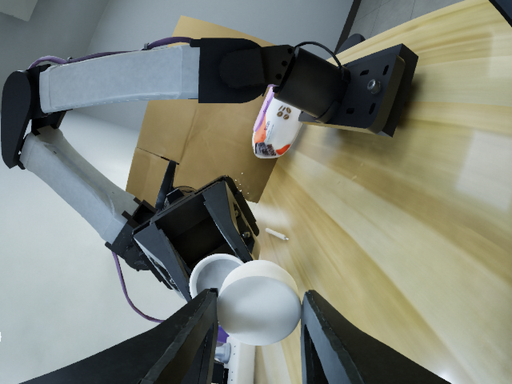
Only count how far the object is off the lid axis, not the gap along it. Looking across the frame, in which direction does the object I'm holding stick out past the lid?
To the right.
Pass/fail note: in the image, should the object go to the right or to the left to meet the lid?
To the left
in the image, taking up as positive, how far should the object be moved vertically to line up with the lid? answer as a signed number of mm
+1.7 mm
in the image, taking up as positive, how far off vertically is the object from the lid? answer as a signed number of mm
-1.7 mm
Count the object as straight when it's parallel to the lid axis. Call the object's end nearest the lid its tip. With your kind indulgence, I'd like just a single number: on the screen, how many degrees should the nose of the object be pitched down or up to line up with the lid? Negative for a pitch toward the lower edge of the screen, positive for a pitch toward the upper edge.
-29°
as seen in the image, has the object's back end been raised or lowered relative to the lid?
it's been lowered.
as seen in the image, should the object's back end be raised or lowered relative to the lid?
it should be raised.
